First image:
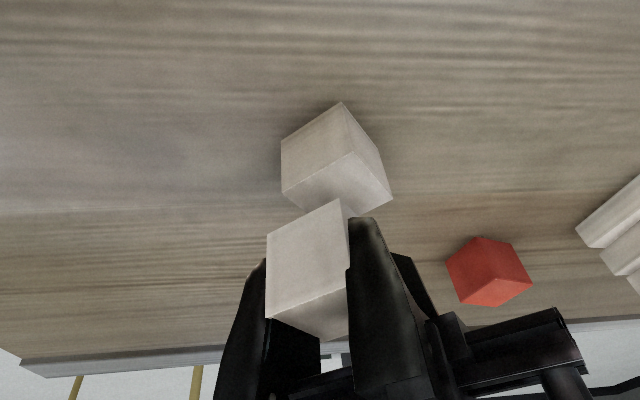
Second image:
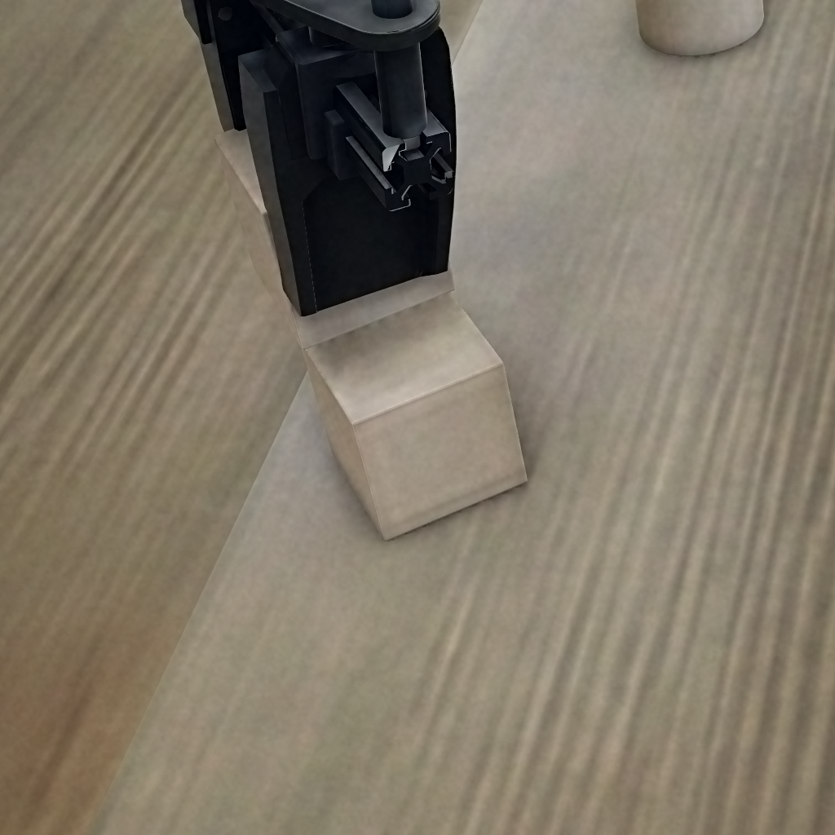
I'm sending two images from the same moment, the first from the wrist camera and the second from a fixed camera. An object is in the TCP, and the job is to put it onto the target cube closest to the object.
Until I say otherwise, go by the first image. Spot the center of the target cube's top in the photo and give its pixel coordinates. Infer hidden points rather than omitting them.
(339, 196)

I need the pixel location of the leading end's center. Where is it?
(326, 236)

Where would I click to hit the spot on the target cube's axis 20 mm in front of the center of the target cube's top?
(347, 244)

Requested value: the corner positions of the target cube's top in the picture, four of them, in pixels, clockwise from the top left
(280, 193), (353, 151), (394, 199), (328, 231)

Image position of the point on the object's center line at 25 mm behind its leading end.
(334, 306)

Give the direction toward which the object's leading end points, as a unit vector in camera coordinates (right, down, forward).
[-0.08, -0.75, 0.66]

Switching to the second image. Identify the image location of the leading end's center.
(352, 279)

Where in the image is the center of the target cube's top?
(398, 348)

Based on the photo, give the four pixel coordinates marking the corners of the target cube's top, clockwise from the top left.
(296, 336), (441, 278), (504, 361), (351, 424)

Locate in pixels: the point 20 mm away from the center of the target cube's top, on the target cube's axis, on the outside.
(375, 257)

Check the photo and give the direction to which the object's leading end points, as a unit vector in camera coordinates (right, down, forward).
[0.19, 0.75, 0.63]

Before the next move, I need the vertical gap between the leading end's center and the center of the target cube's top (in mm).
11 mm

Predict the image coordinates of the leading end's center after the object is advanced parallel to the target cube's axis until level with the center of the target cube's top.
(365, 328)

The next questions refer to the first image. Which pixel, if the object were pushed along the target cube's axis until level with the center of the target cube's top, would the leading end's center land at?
(323, 211)

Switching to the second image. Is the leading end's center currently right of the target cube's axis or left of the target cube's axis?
Left

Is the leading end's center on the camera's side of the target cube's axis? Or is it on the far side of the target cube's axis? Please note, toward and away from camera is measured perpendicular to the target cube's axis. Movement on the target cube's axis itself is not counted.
Far side

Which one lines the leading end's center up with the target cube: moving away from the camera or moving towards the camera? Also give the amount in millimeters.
Towards, 8 mm

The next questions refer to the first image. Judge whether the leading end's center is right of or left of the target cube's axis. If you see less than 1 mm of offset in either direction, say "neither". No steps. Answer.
Left
